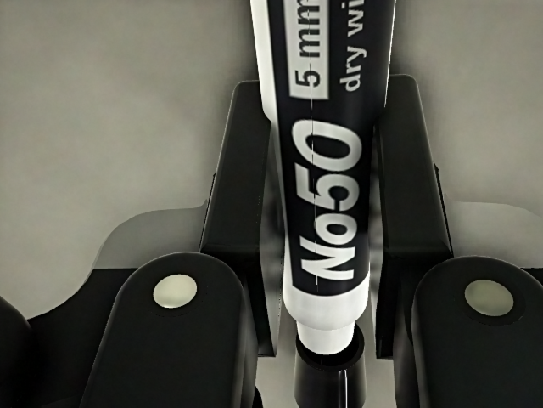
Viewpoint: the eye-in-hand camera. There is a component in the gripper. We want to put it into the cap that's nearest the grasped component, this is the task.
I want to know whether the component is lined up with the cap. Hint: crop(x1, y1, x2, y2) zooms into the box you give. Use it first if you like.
crop(210, 168, 450, 408)
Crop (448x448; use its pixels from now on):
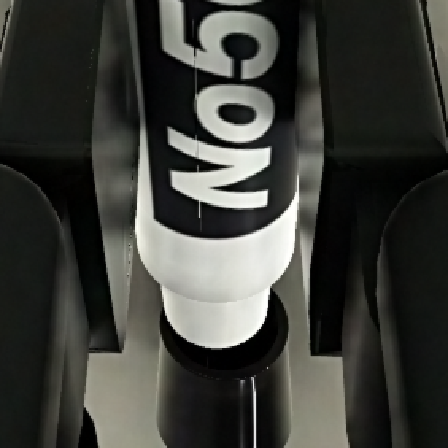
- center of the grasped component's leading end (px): (215, 302)
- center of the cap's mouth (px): (223, 320)
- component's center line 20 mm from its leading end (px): (214, 191)
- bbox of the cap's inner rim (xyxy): [169, 275, 278, 370]
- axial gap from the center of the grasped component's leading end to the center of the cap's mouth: 6.3 mm
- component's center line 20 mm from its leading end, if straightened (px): (214, 191)
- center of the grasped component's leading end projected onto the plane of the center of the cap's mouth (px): (215, 331)
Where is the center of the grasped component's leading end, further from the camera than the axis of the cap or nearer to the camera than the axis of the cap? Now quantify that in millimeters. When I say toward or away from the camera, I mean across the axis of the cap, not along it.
1.5 mm nearer
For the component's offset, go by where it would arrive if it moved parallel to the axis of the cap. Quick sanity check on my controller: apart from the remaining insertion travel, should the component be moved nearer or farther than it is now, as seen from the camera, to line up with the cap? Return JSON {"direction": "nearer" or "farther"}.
{"direction": "farther"}
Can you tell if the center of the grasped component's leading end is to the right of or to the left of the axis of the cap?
left
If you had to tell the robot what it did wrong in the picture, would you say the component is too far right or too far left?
I'd say it's too far left.
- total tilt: 0 degrees
